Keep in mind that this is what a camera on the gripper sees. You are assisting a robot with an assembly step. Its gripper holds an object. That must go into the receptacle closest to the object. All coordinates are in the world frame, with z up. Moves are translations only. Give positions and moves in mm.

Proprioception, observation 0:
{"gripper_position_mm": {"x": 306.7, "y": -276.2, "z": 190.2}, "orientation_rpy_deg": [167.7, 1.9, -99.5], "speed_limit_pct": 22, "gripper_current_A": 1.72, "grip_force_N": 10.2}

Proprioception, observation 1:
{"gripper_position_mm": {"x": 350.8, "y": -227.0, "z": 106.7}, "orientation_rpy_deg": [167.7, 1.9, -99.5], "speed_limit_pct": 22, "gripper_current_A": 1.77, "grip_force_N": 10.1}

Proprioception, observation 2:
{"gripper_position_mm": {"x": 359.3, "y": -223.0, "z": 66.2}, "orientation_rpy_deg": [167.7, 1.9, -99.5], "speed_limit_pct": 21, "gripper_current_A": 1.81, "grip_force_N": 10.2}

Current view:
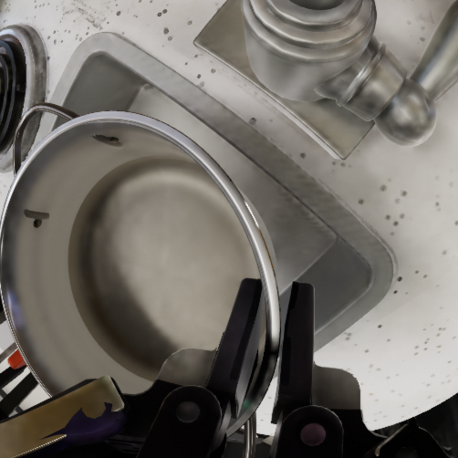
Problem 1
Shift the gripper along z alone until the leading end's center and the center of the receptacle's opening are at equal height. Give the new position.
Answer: {"x": 359.3, "y": -223.0, "z": 42.2}
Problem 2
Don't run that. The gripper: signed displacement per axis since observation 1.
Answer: {"x": 8.5, "y": 4.0, "z": -40.5}
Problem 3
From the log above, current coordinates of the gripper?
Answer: {"x": 359.3, "y": -223.0, "z": 66.2}
